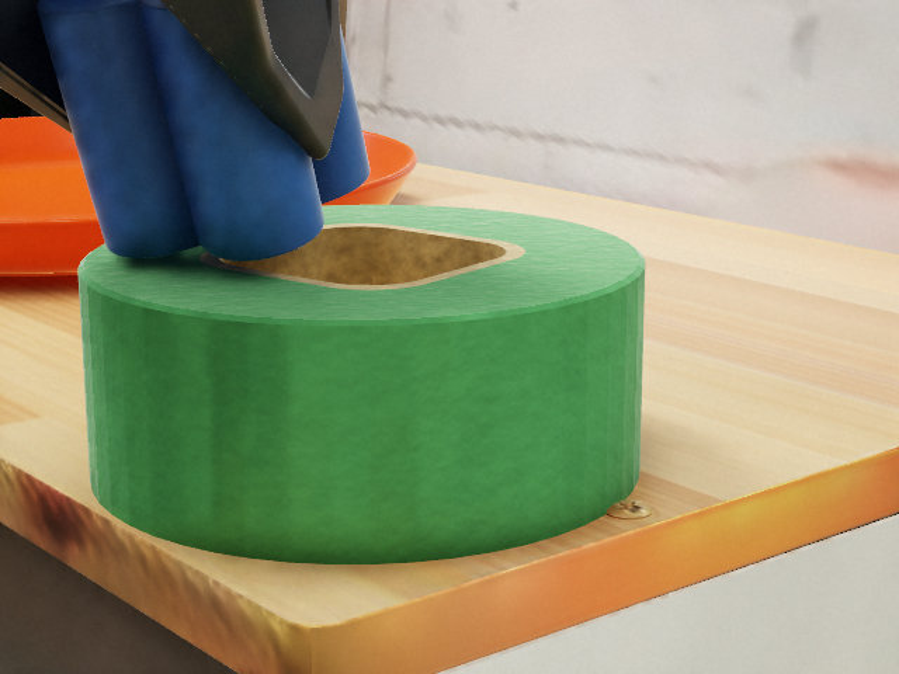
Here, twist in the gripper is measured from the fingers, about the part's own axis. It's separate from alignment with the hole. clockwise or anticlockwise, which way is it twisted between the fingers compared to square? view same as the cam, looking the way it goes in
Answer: anticlockwise
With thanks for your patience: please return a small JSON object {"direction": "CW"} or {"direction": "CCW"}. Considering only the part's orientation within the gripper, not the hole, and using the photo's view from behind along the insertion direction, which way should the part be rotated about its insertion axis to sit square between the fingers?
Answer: {"direction": "CW"}
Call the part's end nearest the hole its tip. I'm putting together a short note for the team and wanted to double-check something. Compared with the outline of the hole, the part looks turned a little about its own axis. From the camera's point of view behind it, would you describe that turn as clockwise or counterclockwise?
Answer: Counterclockwise
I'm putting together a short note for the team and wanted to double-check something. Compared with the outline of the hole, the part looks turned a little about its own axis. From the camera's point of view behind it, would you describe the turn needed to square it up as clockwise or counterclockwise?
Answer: Clockwise
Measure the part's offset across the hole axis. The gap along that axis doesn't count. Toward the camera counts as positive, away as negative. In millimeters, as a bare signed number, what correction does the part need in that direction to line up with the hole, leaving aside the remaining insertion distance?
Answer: 4
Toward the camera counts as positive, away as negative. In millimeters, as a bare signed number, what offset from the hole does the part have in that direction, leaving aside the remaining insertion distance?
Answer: -4
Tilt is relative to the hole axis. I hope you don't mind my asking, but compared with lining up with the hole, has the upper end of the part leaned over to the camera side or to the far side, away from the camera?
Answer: Camera side
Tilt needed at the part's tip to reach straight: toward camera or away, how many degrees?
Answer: Toward, 14°
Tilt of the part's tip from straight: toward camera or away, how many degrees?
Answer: Away, 14°
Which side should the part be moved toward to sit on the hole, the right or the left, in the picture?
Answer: right
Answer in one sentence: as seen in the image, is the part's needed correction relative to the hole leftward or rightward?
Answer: Its needed correction is rightward.
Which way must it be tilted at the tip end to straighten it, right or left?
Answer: left
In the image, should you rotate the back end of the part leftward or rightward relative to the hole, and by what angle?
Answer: Rightward, 10°
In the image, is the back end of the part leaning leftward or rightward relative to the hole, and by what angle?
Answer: Leftward, 10°
